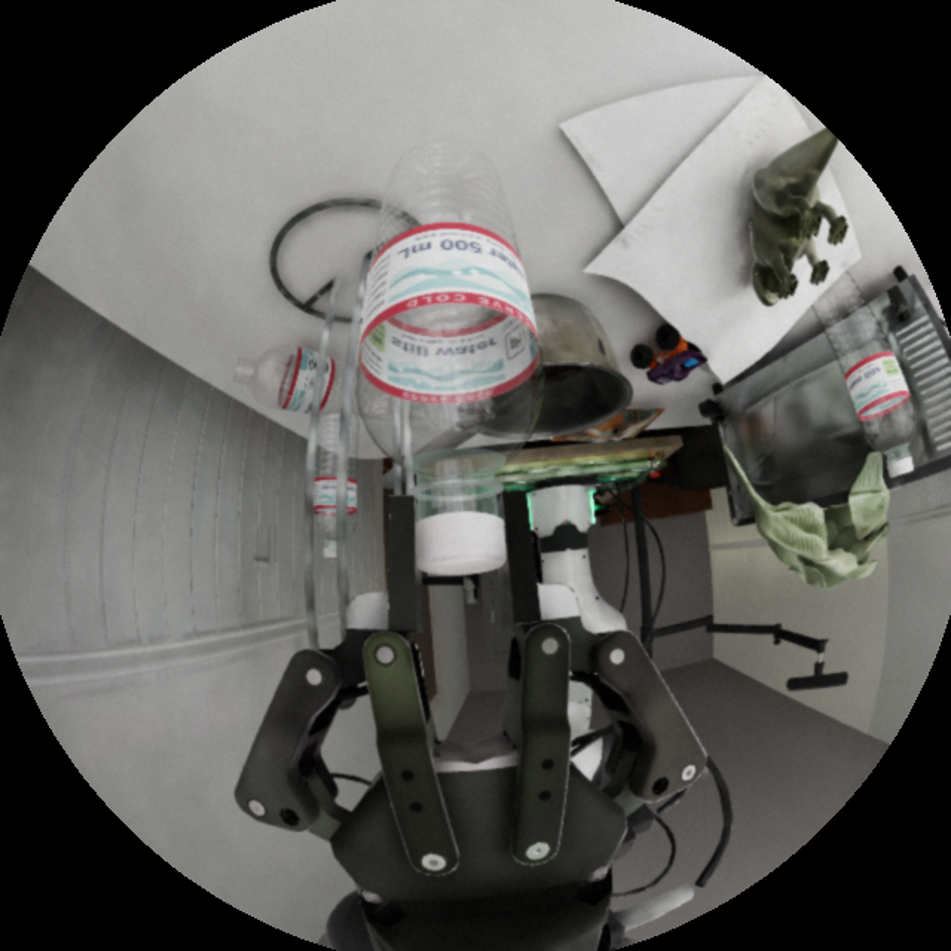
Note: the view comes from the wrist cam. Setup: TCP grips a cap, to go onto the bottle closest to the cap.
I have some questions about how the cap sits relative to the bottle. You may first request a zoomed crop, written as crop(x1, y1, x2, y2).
crop(360, 430, 550, 620)
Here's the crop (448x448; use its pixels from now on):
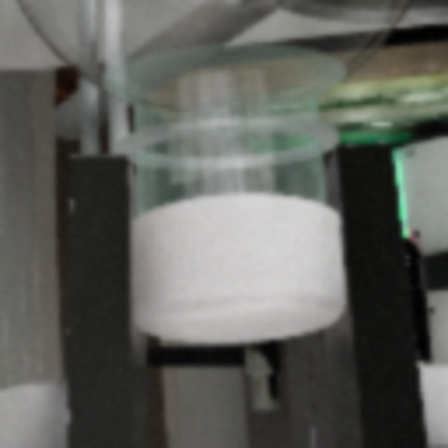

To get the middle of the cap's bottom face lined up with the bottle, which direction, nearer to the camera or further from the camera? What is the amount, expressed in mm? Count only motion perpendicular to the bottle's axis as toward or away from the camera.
Hard to tell from this view: somewhere between 9.0 mm nearer and 1.0 mm further. I'd look again from closer, or from another side.

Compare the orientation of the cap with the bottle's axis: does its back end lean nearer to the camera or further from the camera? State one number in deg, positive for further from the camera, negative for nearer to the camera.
-14

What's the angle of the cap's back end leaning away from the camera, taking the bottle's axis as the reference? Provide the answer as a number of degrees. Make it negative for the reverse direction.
-14

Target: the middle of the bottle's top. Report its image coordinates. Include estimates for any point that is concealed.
(228, 152)

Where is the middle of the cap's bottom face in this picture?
(235, 235)

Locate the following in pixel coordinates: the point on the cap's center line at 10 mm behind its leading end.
(239, 312)

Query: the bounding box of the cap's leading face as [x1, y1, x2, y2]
[124, 193, 345, 267]

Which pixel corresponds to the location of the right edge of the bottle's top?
(339, 146)

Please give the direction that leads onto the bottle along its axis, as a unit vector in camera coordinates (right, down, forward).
[-0.07, -0.97, 0.24]

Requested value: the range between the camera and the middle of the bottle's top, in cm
10.2 cm

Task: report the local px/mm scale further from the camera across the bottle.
1.5

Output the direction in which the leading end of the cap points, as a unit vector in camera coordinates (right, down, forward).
[-0.07, -0.88, 0.47]

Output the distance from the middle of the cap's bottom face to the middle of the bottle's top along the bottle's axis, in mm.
10.6 mm

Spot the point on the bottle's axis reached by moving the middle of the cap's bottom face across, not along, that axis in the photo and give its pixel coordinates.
(233, 235)

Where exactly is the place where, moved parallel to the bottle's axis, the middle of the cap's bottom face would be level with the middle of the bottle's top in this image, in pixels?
(230, 152)

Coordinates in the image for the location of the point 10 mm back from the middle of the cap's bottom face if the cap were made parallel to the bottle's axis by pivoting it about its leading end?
(240, 315)

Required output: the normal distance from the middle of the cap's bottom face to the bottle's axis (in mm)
0.2 mm
